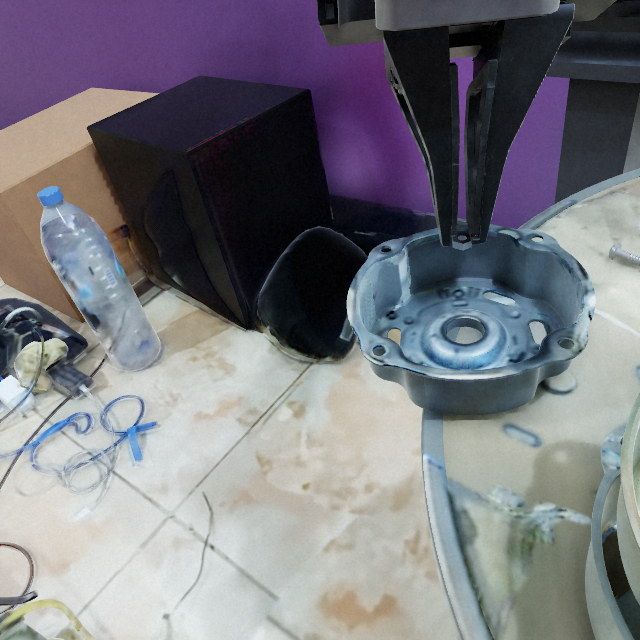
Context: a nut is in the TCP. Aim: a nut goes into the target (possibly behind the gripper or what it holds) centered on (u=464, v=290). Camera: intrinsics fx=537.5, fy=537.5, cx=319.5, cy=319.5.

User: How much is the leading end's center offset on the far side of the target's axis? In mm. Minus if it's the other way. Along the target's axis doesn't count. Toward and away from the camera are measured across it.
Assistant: 26.5

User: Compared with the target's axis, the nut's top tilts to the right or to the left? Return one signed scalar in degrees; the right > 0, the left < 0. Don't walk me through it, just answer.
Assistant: 4
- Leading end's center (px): (461, 244)
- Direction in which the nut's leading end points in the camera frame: [0.11, 0.75, 0.65]
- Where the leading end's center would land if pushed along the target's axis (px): (461, 249)
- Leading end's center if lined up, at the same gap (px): (464, 285)
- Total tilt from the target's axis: 4 degrees
